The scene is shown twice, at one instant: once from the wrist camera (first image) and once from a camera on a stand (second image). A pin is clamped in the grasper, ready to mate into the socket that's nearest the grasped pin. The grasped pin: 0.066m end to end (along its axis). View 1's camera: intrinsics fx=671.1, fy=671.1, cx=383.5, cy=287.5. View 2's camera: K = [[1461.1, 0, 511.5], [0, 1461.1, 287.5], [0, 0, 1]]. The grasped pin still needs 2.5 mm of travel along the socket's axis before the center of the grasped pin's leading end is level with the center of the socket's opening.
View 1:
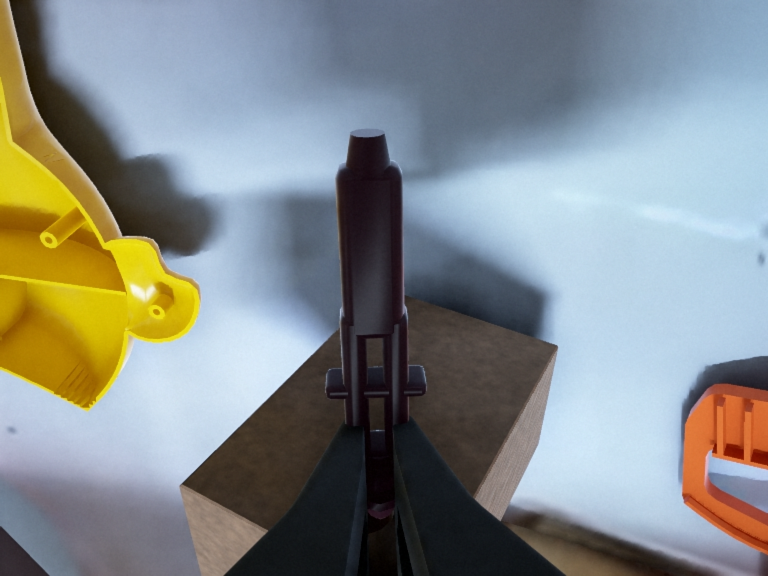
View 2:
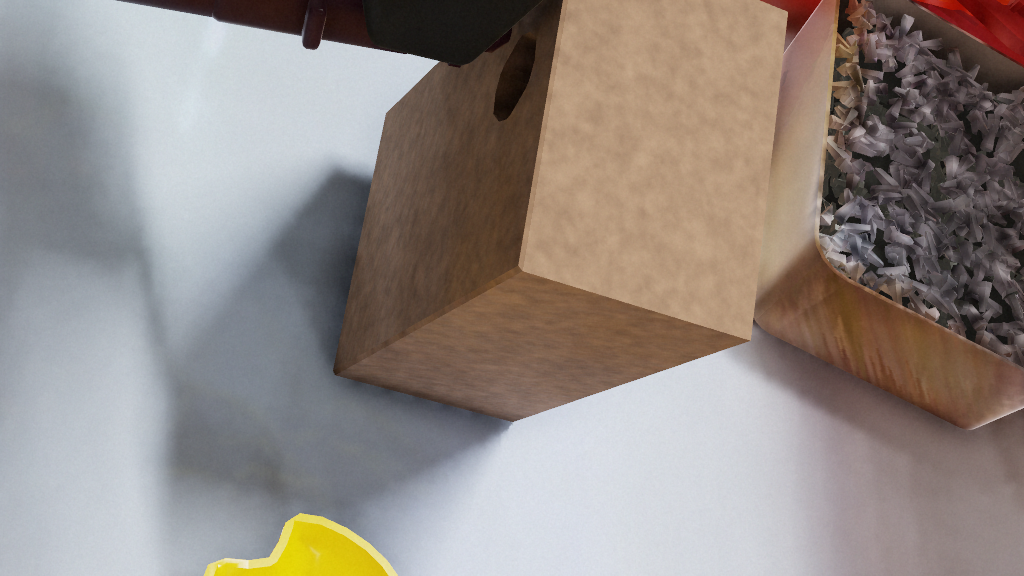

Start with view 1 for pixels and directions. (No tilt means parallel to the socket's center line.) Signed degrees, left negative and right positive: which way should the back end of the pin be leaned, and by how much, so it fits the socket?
+2°
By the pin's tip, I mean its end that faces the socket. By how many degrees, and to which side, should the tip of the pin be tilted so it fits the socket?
2° to the left
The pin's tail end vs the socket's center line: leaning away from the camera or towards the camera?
Away
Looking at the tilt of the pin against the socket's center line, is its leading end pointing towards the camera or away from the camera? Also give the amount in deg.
10° towards
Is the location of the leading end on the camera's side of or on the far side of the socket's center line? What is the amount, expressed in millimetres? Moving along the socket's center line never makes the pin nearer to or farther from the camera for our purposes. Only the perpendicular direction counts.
4 mm to the camera's side
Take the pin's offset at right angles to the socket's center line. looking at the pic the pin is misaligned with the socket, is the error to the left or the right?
to the right
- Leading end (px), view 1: [380, 513]
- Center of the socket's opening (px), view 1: [361, 503]
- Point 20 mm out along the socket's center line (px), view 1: [360, 425]
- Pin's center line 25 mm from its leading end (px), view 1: [376, 392]
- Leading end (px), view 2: [509, 33]
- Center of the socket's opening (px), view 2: [514, 76]
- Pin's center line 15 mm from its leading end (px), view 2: [402, 14]
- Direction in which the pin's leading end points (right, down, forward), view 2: [0.96, 0.13, 0.26]
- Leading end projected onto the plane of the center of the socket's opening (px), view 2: [525, 39]
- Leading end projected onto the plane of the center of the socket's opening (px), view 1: [380, 522]
